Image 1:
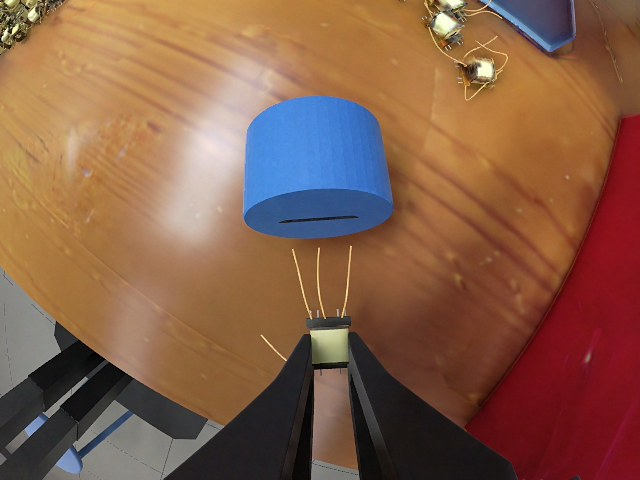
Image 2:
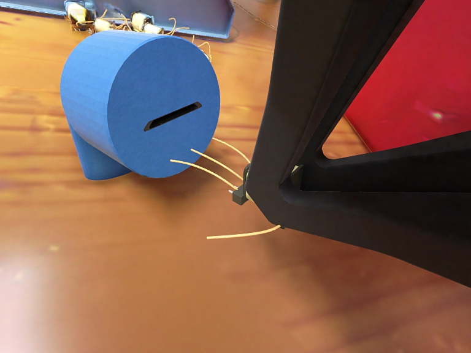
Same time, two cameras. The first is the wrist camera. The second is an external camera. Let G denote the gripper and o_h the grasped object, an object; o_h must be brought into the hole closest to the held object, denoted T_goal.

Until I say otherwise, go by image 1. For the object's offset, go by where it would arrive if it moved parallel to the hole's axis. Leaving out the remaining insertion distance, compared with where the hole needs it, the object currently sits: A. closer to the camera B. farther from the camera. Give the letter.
B

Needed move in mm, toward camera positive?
12 mm
